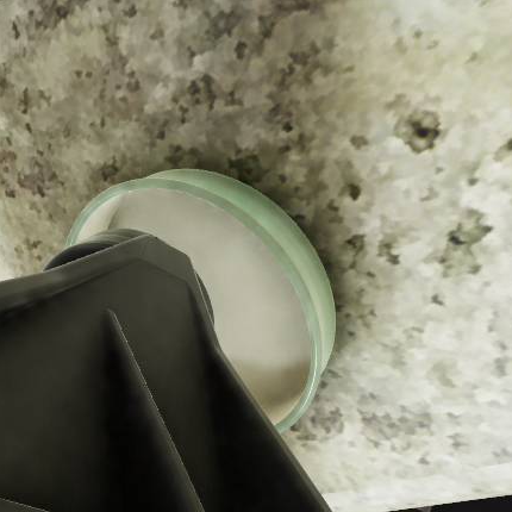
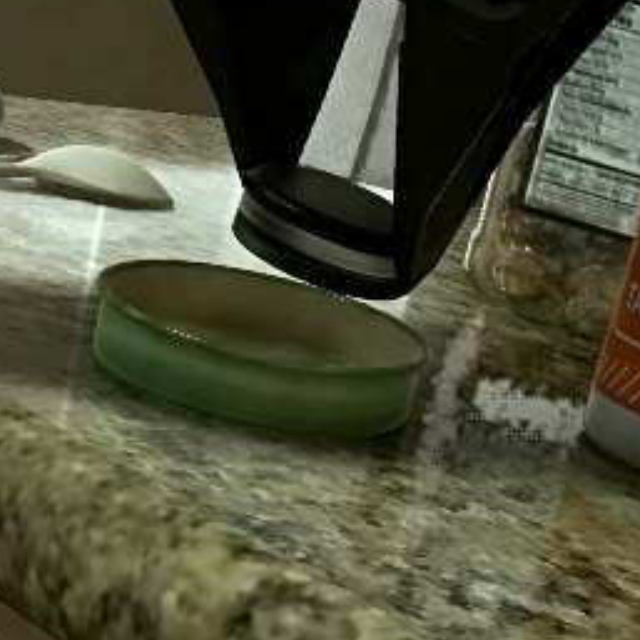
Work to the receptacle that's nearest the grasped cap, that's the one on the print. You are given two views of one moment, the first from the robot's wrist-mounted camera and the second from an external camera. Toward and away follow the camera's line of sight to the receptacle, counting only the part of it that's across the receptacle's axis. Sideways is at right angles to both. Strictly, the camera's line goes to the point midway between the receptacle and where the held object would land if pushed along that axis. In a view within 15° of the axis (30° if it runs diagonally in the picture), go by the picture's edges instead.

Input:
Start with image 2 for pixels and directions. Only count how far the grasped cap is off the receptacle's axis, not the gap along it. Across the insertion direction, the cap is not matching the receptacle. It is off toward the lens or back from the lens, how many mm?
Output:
Back from the lens, 4.7 mm.

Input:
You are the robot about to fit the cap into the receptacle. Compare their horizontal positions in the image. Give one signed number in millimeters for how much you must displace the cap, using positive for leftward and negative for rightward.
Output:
+8.2 mm

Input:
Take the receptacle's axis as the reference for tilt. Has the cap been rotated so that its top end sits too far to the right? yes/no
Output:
yes

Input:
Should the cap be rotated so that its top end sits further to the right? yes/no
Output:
no

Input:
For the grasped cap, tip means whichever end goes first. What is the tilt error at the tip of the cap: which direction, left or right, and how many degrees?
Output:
Left, 7°

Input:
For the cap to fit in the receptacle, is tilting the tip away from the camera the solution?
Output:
No

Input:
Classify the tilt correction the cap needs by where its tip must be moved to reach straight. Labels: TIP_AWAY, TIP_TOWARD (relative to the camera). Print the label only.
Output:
TIP_TOWARD

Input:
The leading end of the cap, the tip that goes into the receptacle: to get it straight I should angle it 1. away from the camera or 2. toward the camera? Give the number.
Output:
2
